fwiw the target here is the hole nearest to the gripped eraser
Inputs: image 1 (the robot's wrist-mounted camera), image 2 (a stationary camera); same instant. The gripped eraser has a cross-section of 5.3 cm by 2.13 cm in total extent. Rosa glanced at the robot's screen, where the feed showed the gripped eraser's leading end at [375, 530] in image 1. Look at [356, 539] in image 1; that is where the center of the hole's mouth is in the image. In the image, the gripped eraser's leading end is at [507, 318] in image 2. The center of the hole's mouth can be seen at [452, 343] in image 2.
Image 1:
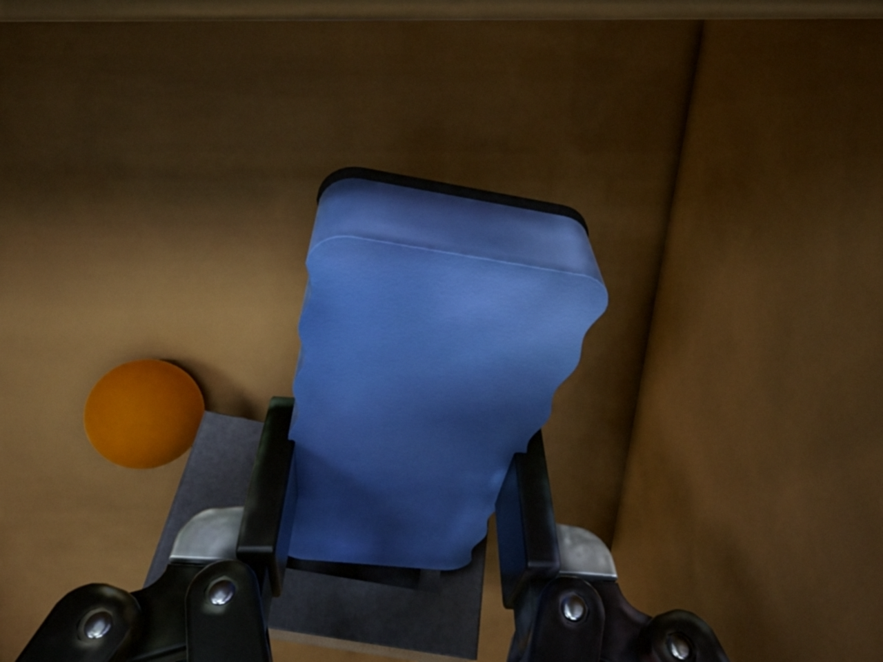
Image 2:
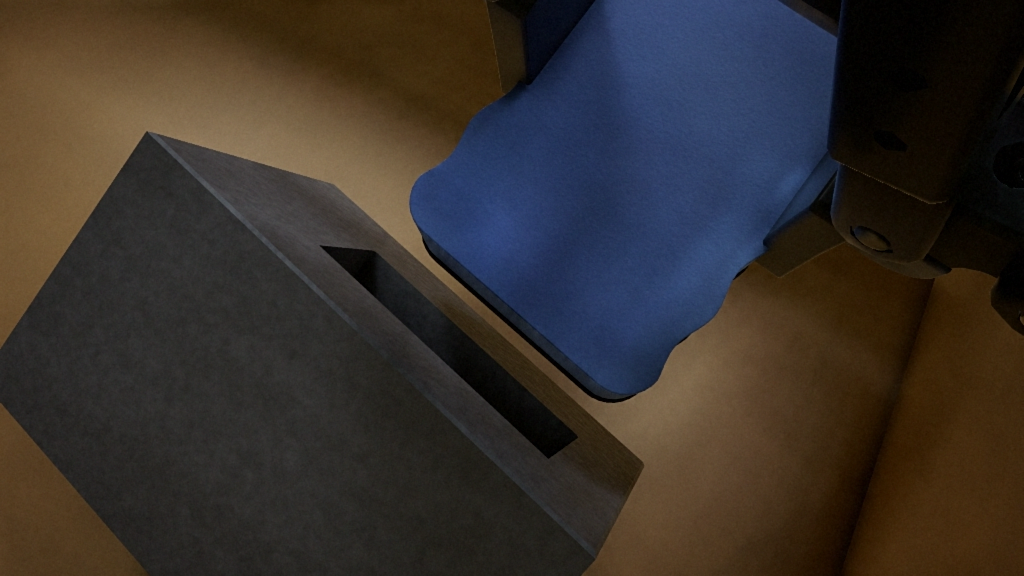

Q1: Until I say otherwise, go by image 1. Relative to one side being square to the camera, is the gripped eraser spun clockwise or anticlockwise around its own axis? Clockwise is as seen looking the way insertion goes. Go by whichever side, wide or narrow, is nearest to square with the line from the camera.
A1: anticlockwise
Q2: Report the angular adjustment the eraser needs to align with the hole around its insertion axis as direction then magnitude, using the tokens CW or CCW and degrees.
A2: CW 5
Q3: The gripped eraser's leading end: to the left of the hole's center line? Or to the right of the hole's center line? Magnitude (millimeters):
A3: right, 4.7 mm
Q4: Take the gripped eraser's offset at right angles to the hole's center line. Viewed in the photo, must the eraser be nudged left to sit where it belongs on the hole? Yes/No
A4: Yes
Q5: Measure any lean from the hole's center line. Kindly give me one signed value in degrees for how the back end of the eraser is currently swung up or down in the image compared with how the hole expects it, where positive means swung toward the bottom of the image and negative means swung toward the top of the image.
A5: -17°
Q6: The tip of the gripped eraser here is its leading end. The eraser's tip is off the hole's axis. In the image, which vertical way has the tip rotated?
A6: Down
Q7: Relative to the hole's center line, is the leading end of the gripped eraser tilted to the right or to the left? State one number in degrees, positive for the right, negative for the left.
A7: -1
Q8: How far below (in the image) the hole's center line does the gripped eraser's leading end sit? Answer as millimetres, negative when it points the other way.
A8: -0.9
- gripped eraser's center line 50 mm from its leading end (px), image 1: [407, 422]
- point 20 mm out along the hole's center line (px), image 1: [362, 524]
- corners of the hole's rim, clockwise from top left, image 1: [275, 486], [448, 518], [439, 593], [254, 562]
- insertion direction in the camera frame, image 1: [-0.21, 0.48, 0.85]
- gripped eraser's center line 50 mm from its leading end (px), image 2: [688, 114]
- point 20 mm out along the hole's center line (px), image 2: [522, 255]
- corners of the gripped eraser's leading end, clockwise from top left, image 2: [400, 217], [615, 405], [602, 408], [418, 247]
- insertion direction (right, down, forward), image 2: [-0.62, 0.77, 0.17]
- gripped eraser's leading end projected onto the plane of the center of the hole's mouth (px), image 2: [473, 359]
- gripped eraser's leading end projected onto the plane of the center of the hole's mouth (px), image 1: [372, 537]
